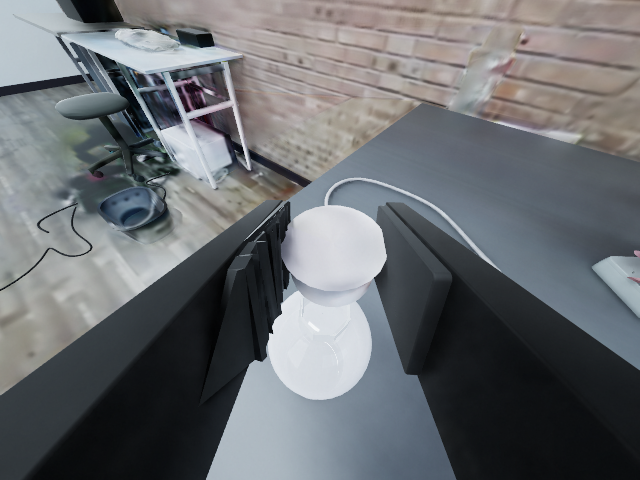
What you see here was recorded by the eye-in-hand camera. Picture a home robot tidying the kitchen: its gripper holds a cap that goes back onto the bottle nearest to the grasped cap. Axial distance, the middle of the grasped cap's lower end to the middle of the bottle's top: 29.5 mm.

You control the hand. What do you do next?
Swing the cap's rear end 3 degrees to the right, pivoting on its lower end. Move the cap 5 mm toward the viewer. Then slide it straight on.
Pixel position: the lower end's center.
(331,267)
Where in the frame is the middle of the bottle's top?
(324,308)
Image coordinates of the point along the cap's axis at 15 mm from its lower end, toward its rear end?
(333,244)
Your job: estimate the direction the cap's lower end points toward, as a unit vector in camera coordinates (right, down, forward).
[0.02, 0.62, 0.79]
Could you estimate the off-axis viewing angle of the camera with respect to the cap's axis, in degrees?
30 degrees
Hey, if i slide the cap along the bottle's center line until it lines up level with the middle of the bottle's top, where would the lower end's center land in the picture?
(326,297)
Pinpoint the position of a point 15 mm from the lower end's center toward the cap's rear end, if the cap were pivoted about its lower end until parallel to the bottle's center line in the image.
(335,244)
